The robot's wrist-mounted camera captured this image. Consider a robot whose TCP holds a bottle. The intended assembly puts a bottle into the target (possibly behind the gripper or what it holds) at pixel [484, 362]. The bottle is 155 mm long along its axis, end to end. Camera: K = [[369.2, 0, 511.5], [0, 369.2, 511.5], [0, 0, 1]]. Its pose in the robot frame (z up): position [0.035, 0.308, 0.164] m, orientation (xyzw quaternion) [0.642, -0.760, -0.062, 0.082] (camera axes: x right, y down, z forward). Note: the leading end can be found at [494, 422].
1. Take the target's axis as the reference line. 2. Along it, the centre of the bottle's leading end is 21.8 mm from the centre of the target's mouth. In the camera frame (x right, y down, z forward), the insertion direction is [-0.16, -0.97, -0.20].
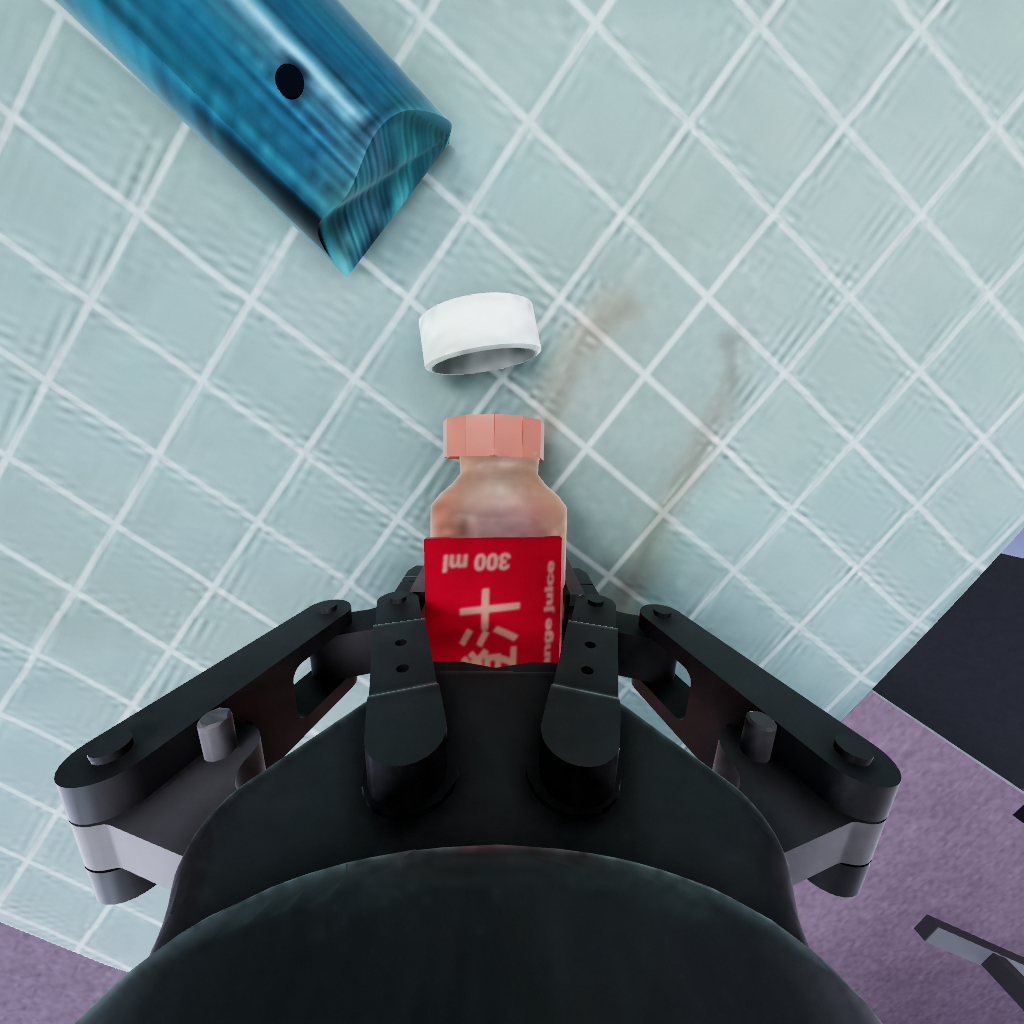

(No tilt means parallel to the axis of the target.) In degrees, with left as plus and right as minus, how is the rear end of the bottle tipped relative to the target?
+10°
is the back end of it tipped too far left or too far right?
left
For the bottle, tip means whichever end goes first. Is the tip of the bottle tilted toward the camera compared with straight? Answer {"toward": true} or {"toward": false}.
{"toward": false}
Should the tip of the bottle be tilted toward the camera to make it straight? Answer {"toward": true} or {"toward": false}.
{"toward": true}
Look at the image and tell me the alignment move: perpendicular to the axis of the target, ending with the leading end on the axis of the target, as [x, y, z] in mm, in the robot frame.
[0.0, -0.1, -5.0]
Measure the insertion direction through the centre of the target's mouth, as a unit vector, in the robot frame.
[1.00, 0.00, 0.00]
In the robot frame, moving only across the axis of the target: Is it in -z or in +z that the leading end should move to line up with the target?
-z
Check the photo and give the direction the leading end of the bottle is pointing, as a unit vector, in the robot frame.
[0.98, -0.18, -0.11]
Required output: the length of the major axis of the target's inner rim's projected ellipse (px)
103 px
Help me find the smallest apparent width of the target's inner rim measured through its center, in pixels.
21 px
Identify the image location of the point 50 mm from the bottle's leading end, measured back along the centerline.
[492, 559]
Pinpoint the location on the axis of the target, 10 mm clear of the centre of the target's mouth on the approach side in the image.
[488, 390]
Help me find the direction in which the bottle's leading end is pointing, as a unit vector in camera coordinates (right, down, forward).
[0.02, -1.00, -0.09]
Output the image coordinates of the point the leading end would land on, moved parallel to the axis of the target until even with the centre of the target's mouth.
[483, 359]
